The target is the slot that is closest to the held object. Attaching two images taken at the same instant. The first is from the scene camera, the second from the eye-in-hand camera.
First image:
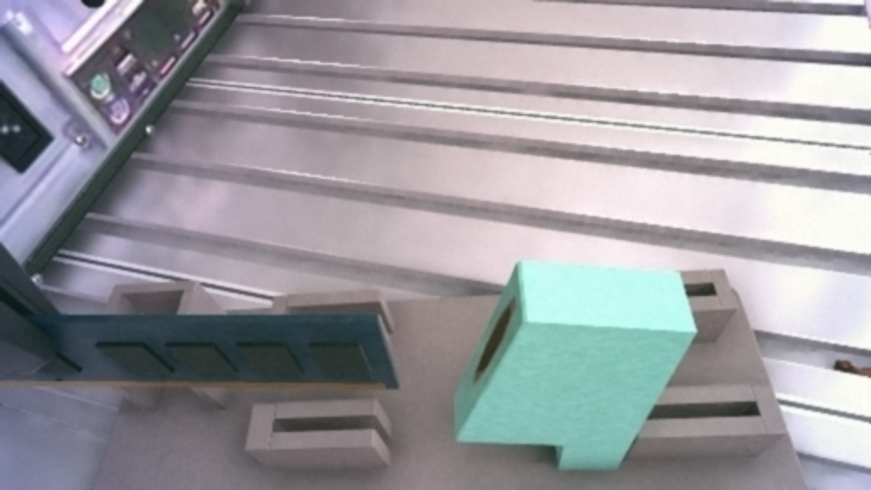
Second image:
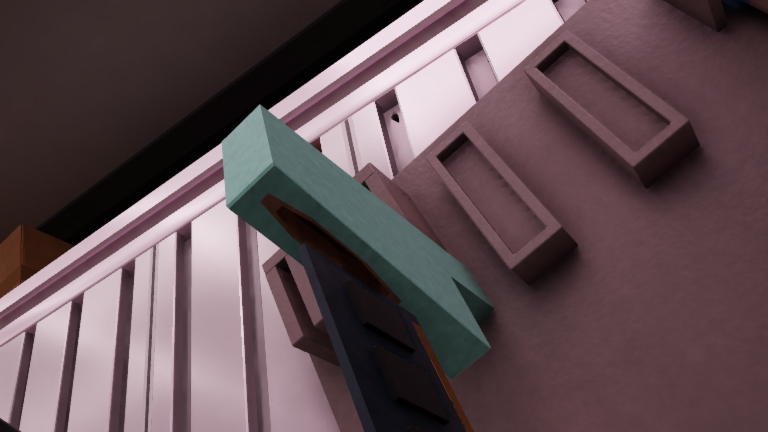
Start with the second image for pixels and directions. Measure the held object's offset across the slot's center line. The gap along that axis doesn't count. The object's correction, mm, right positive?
-2.6 mm
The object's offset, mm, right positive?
2.6 mm
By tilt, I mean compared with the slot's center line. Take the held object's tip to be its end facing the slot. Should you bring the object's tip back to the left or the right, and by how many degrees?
The right, 4°
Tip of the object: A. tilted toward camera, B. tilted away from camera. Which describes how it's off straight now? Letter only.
A
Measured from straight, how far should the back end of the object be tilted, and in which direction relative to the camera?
12°, toward the camera
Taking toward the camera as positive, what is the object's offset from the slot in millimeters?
6.8 mm
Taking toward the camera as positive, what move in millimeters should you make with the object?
-6.8 mm
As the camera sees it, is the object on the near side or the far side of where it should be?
the near side
